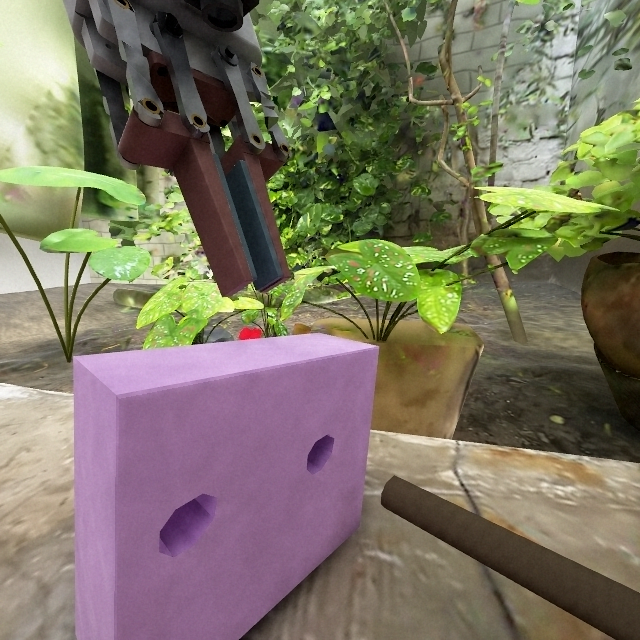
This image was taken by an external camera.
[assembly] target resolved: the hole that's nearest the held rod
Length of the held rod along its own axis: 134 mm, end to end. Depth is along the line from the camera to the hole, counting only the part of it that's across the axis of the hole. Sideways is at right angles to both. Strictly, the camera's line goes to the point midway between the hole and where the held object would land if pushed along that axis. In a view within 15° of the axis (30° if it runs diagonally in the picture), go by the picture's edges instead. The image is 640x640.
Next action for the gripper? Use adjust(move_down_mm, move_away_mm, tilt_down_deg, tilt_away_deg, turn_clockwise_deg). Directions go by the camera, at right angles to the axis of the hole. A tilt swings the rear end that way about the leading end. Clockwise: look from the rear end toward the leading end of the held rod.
adjust(0.3, 0.0, 1, 4, 0)
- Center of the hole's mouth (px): [321, 453]
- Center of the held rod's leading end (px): [389, 490]
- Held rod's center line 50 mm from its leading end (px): [567, 583]
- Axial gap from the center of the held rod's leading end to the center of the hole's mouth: 32 mm
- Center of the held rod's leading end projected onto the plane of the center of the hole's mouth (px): [321, 453]
